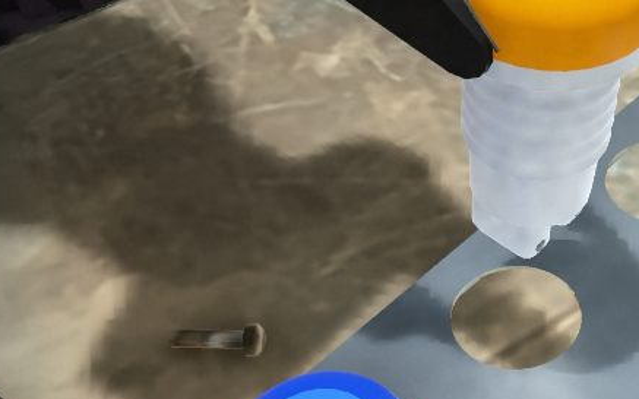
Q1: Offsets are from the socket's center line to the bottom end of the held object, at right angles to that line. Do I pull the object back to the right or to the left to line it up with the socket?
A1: left
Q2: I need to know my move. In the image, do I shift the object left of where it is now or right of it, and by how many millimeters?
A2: Left of it, 2.1 mm
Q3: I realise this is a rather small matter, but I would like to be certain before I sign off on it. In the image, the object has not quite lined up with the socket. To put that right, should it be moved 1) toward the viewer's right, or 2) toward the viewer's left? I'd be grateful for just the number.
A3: 2
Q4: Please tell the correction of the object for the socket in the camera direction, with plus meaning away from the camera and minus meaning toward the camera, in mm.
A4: -3.8 mm
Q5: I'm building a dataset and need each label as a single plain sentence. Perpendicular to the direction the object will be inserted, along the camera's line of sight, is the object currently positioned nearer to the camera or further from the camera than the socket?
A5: It is positioned further from the camera.
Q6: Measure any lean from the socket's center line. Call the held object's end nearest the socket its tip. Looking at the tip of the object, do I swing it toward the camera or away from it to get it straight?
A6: Toward
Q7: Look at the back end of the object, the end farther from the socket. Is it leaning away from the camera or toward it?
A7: Toward it
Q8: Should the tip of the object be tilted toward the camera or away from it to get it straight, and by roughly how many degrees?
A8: Toward the camera, 2.2°
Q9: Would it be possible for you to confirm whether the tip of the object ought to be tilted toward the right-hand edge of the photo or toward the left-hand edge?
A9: It ought to be tilted toward the right-hand edge.
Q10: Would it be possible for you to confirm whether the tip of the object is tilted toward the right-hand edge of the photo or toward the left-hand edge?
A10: It is tilted toward the left-hand edge.
